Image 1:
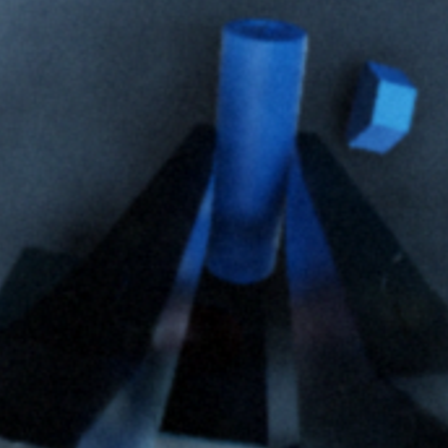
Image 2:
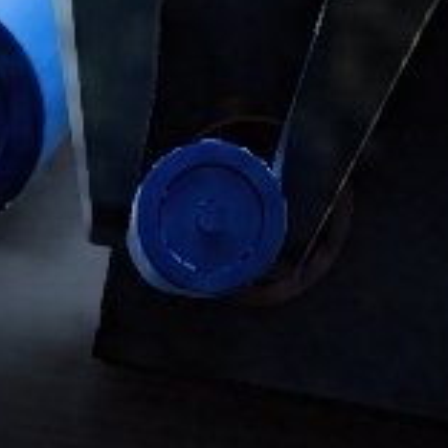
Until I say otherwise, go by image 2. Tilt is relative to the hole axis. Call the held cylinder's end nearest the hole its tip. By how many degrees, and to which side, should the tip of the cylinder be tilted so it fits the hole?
4.3° to the right
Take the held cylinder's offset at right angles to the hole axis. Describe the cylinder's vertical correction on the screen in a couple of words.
Move it up
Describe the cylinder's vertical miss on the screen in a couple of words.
Too far down
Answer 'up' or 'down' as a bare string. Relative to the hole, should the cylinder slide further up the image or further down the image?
up
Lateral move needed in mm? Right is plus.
6.0 mm
